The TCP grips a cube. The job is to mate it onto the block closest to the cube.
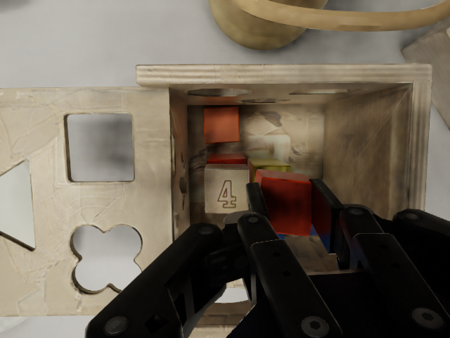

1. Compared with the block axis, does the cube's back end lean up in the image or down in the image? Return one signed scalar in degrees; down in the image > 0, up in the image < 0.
2
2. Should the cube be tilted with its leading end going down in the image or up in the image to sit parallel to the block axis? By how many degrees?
down, 2°
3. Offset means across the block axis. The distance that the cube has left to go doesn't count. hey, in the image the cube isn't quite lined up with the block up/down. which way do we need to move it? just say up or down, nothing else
down
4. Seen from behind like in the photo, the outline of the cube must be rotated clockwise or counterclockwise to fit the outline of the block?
counterclockwise
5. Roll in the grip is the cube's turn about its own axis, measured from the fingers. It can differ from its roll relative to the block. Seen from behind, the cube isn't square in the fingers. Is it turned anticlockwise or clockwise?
clockwise
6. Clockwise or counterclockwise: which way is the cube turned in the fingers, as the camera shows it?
clockwise
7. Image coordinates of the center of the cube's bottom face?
(277, 194)
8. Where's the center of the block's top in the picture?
(272, 184)
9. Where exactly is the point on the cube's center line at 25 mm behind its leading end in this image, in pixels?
(285, 206)
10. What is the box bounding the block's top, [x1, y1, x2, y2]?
[252, 165, 292, 203]
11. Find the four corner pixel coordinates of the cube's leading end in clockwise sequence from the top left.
(256, 168), (304, 173), (297, 220), (250, 215)
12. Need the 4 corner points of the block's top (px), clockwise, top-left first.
(253, 165), (292, 165), (290, 203), (252, 203)
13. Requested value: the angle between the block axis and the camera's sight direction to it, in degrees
13°
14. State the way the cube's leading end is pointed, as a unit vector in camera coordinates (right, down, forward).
[-0.01, -0.16, 0.99]
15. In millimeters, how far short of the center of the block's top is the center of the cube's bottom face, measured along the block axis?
Unclear from nearly end-on: probably 32 to 57 mm. A look from the side would help.
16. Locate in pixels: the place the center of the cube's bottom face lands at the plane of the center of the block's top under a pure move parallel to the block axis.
(267, 182)
